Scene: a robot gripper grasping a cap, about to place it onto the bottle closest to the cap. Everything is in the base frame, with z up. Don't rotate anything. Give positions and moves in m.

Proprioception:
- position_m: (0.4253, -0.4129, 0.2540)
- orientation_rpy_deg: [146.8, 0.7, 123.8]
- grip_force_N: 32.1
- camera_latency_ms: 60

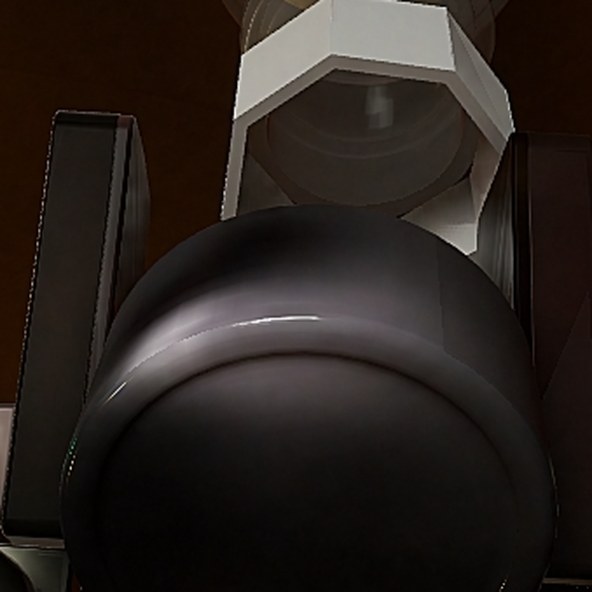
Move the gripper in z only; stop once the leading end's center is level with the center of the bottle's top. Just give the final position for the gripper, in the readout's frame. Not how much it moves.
(0.4253, -0.4129, 0.2228)
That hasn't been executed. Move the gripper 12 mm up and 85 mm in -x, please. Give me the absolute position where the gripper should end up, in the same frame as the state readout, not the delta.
(0.3403, -0.4129, 0.2660)
